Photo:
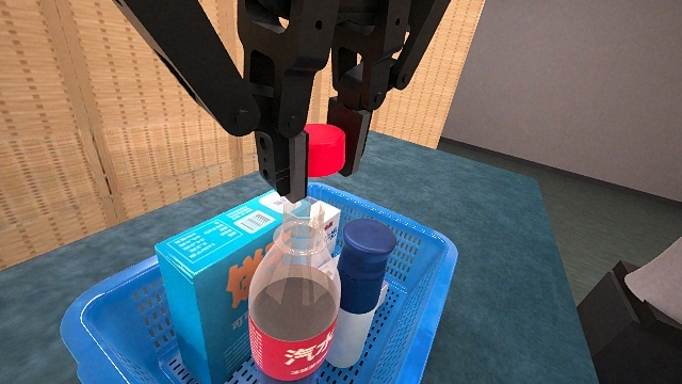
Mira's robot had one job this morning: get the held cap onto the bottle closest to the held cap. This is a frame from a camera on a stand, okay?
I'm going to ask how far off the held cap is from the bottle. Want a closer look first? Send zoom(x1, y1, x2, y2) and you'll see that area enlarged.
zoom(260, 110, 390, 240)
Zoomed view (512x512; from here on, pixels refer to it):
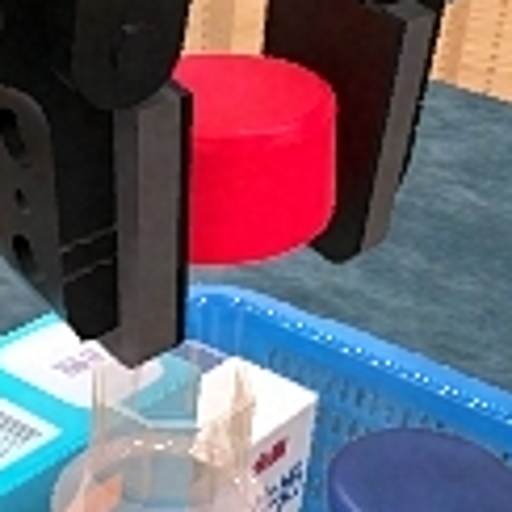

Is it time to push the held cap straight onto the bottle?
No. Swing the held cap's top 8 deg right and 5 deg away from the camera, pivoting on its bottom. Shift the held cap 4 mm left and 1 mm away from the camera. Then guide it straight on.

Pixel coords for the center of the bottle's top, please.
[174, 380]

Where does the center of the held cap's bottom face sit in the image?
[220, 212]

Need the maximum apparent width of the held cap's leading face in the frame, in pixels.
227 px

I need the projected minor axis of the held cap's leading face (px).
106 px

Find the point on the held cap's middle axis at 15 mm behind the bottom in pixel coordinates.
[215, 102]

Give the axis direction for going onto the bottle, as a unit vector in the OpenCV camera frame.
[-0.15, 0.87, 0.47]

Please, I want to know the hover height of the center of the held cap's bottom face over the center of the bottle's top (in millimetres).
27 mm

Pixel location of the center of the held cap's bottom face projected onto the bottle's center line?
[191, 204]
